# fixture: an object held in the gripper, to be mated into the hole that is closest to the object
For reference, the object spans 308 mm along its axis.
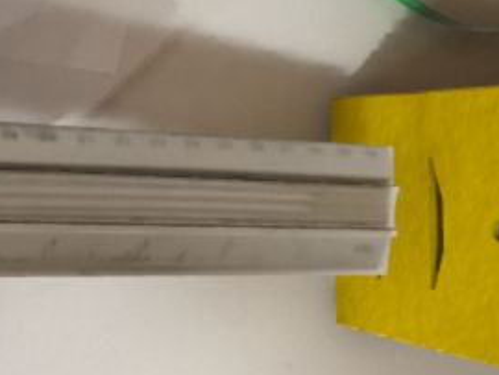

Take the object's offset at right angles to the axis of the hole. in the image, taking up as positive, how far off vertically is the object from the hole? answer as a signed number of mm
+4 mm

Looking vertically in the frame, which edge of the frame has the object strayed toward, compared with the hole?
The top edge

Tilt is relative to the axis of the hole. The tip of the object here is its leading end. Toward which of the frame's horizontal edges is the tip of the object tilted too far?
Toward the bottom edge

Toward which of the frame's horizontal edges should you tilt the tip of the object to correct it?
Toward the top edge

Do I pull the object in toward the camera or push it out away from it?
Push it out away from the camera, 6 mm.

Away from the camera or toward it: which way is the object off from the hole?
toward

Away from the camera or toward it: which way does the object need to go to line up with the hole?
away

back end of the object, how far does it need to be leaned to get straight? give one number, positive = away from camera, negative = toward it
+19°
